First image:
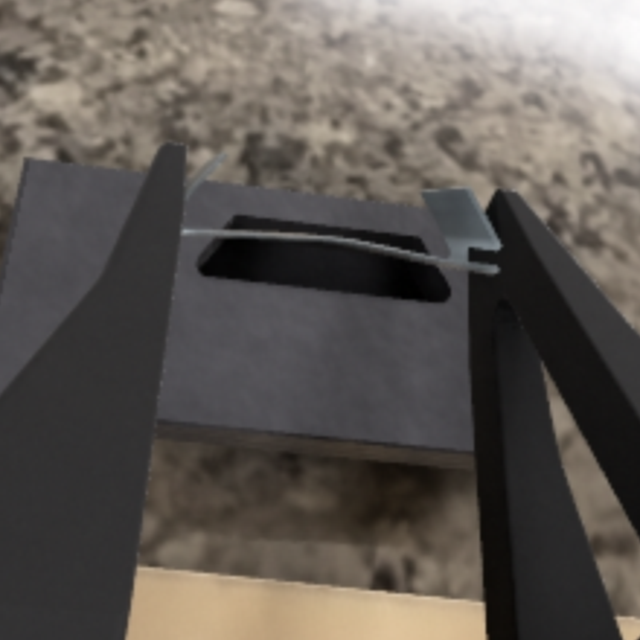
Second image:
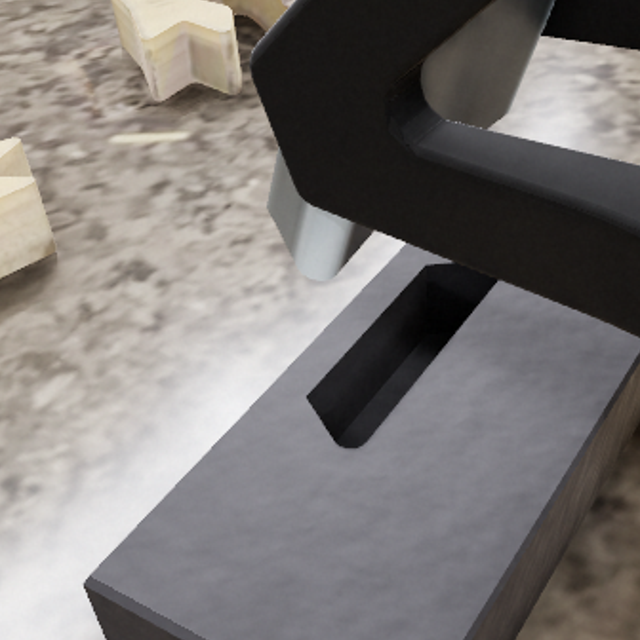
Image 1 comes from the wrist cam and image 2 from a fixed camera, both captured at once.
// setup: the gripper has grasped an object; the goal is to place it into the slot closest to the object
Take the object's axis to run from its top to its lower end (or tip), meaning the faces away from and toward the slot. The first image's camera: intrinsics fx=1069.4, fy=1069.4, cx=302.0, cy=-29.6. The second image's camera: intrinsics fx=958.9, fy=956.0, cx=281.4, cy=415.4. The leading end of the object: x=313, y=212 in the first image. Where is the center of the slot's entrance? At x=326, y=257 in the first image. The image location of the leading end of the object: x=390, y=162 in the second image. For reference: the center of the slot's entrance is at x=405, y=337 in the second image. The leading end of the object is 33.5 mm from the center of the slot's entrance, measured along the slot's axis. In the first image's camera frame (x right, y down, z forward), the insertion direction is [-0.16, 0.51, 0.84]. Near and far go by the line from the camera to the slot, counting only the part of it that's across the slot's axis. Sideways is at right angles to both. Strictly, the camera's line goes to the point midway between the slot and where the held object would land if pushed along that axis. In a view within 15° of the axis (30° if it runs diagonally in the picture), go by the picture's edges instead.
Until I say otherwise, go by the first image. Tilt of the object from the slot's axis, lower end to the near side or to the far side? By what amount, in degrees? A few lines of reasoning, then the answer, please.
Lower end at x=313, y=212
20 mm back along its center line: x=340, y=211
If it were straight, that would be at x=337, y=166
The difference has a component of 34.6 px to the near side
At about 6.75 px/mm, that's 34.6 / 6.75 = 5.1 mm
Its top leans asin(5.1 / 20) = 15° that way, so its lower end points to the far side
Final answer: Far side, 15°
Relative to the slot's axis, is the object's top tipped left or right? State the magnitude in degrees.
Right, 10°
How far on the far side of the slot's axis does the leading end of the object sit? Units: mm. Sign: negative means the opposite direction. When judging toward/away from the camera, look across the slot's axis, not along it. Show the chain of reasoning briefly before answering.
The first image: lower end at x=313, y=212, slot at x=326, y=257
The second image: lower end at x=390, y=162, slot at x=405, y=337
Let g be the gap along the axis, d the offset away from the first image's camera, and s the offset to the right in the first image
s ≈ -5.8 mm
In the first image it looks 4.5 mm out along the axis: 0.33 g + 0.94 d + 0.04 s = 4.5
In the second image it looks 20.5 mm out along the axis: 0.78 g + 0.52 d + 0.35 s = 20.5
Solving: g = 33.3 mm, d = -6.7 mm
Final answer: -6.7
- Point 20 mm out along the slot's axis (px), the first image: x=347, y=223
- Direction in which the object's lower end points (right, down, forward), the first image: [-0.18, 0.22, 0.96]
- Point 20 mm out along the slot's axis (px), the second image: x=401, y=220
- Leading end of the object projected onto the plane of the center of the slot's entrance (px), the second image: x=398, y=377
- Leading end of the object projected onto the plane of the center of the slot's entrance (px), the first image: x=281, y=271
